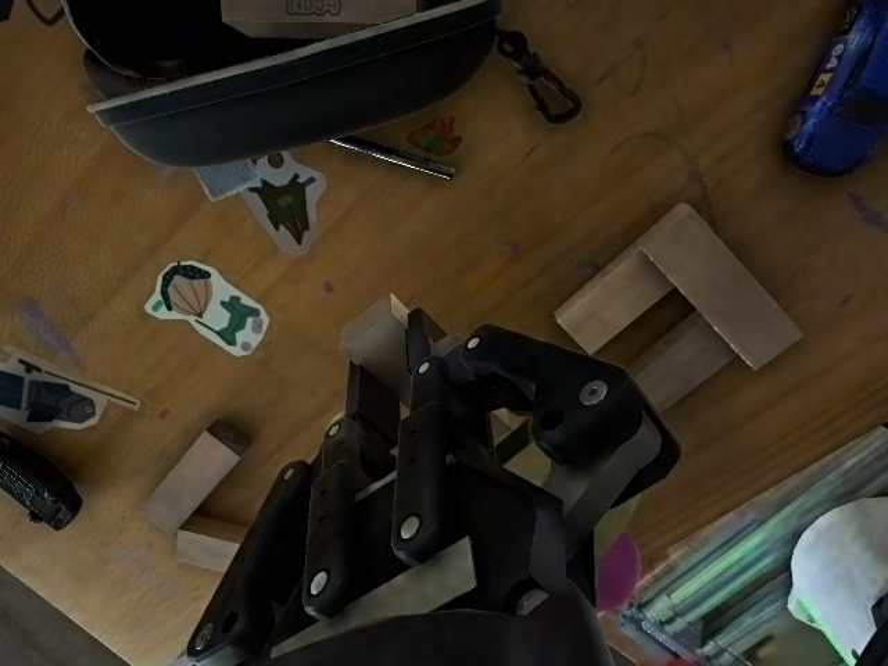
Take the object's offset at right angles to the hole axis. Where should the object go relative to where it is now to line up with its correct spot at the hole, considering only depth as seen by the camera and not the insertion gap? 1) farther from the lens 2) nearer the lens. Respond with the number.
2

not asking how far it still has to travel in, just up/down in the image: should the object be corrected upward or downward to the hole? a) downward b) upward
a

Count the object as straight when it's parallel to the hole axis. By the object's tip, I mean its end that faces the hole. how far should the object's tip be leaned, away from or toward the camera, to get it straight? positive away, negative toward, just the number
-20°

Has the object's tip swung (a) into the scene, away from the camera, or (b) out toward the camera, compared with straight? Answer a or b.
a
